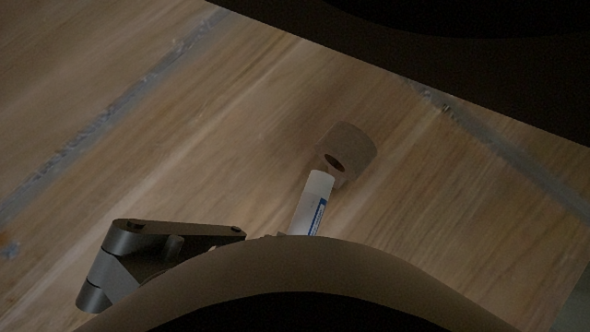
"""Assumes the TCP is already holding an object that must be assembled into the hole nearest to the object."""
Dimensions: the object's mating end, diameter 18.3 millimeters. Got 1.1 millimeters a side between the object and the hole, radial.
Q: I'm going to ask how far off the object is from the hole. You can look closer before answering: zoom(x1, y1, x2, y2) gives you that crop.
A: zoom(240, 110, 370, 240)
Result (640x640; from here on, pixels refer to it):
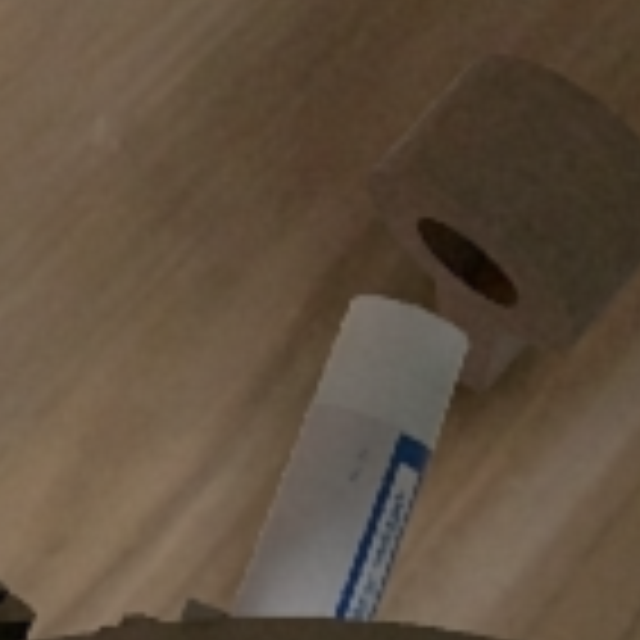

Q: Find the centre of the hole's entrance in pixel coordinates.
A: (466, 262)

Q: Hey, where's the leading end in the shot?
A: (410, 321)

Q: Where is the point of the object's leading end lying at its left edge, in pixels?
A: (352, 298)

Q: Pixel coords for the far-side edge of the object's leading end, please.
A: (400, 334)

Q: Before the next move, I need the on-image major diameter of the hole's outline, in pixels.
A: 131 px

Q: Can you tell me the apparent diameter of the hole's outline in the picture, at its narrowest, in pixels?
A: 38 px

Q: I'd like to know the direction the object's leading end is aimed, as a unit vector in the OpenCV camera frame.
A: [0.36, -0.90, 0.26]

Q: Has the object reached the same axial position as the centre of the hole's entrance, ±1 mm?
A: No

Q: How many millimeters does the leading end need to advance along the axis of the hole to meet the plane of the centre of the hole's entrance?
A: 16 mm

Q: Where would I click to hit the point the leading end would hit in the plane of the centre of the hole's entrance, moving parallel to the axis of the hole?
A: (478, 244)

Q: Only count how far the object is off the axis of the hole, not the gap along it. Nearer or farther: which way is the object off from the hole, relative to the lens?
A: Nearer

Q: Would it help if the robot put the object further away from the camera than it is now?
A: Yes

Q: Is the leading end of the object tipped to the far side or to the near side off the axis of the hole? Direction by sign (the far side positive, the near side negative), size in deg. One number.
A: 3

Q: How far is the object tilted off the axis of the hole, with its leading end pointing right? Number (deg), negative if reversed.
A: -20

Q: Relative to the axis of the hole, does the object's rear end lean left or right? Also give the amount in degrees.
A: Right, 20°
